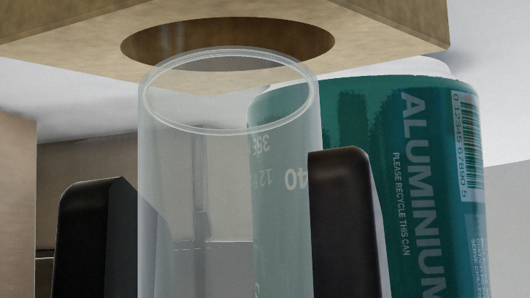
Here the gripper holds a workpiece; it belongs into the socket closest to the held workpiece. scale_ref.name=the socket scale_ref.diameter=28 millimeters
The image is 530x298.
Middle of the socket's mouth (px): [228, 47]
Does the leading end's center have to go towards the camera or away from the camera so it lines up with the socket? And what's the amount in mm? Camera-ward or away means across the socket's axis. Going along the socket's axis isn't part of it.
3.2 mm towards
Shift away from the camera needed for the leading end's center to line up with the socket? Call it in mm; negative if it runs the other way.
-3.2
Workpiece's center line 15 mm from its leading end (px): [232, 198]
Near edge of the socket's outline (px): [227, 16]
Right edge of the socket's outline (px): [334, 44]
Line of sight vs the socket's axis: 75°
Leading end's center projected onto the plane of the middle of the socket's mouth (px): [227, 53]
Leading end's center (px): [229, 92]
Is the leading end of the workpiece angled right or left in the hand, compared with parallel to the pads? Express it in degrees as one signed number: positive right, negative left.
0
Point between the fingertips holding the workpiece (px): [231, 191]
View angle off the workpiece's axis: 62°
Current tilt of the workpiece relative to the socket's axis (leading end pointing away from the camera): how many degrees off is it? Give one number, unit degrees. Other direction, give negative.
17
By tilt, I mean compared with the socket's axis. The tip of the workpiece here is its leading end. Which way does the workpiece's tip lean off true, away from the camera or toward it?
Away
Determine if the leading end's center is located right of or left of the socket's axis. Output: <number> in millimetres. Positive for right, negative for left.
-0.2
